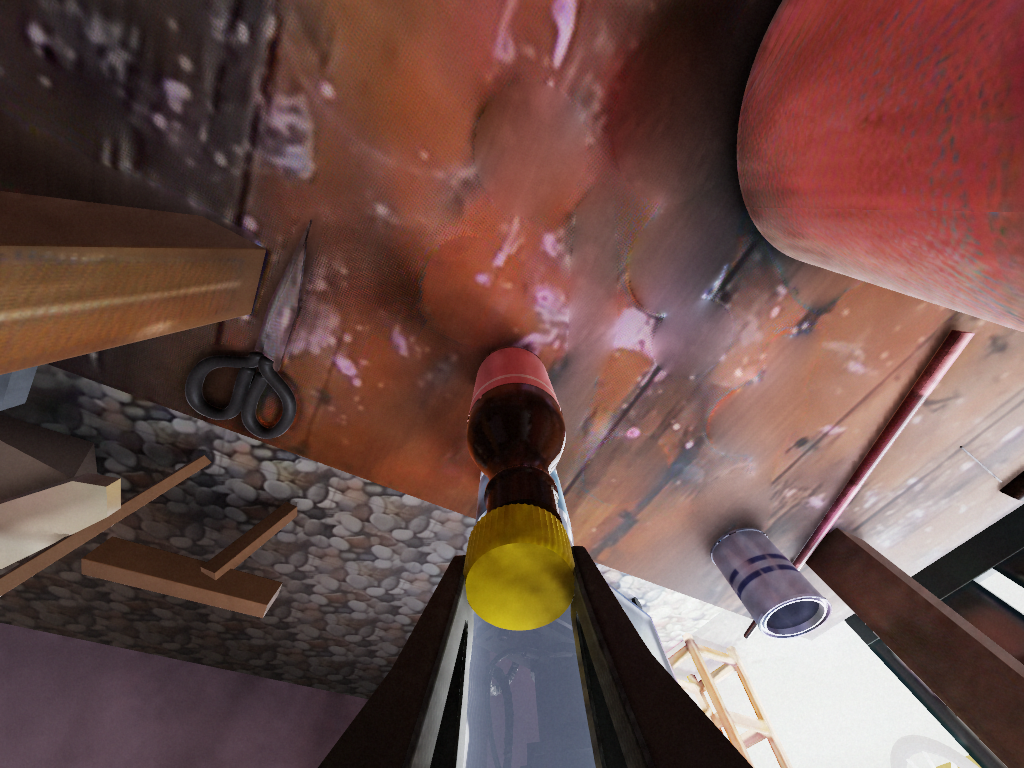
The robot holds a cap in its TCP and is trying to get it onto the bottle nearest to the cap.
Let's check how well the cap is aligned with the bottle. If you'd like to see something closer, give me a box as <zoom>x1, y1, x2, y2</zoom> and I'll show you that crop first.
<zoom>410, 470, 600, 660</zoom>
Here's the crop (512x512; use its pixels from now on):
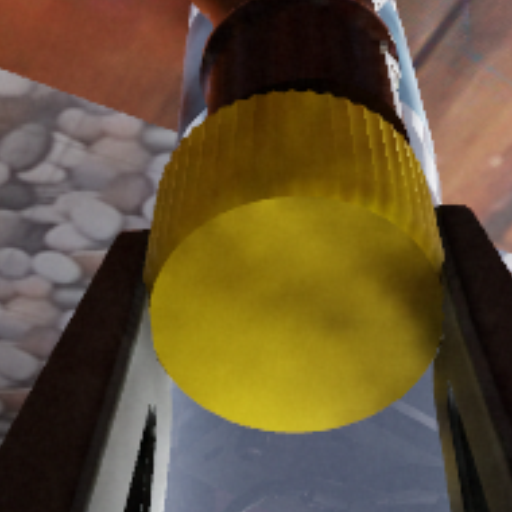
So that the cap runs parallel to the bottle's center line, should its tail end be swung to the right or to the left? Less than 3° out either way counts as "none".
none
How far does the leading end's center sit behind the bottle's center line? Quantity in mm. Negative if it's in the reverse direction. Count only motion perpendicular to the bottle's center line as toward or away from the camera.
+0.5
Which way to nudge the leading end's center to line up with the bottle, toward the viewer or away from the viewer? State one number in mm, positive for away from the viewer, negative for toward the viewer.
-0.5
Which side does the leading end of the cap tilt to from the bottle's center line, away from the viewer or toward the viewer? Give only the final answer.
away
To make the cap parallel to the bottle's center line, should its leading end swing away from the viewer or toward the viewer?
toward
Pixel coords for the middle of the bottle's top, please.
(307, 158)
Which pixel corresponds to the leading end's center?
(292, 208)
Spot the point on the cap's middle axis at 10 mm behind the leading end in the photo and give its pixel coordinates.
(295, 284)
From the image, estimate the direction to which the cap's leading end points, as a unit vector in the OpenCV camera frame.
[-0.01, -0.25, 0.97]
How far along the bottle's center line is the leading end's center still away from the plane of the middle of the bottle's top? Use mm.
6.2 mm
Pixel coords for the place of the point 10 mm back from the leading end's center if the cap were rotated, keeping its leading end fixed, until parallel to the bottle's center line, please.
(297, 295)
